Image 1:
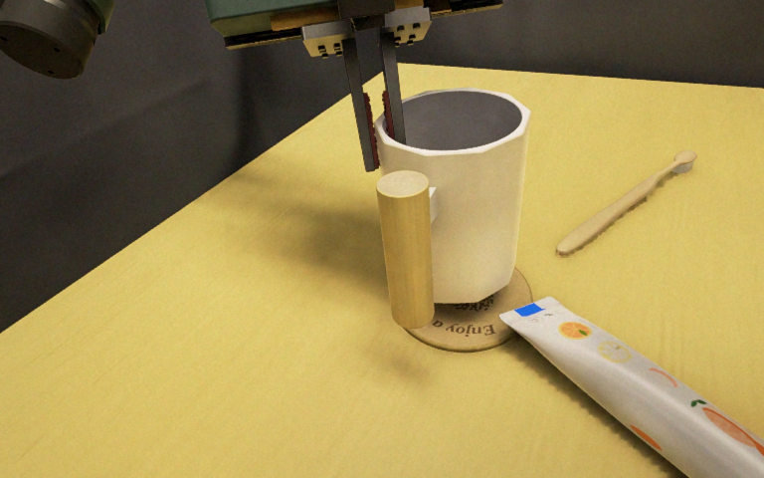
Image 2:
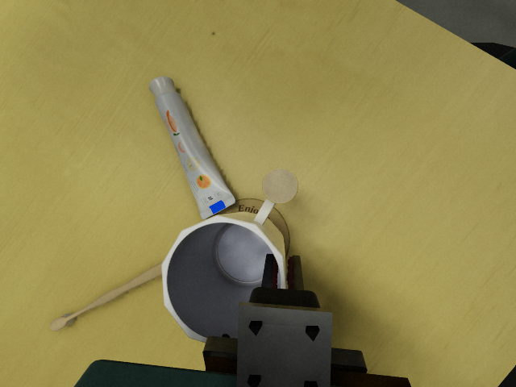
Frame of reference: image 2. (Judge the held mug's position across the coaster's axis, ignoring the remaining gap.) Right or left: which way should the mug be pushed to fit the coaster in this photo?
It should be pushed to the left.
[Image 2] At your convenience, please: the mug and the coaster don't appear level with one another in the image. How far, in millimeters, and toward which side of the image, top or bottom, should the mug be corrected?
Toward the top, 8 mm
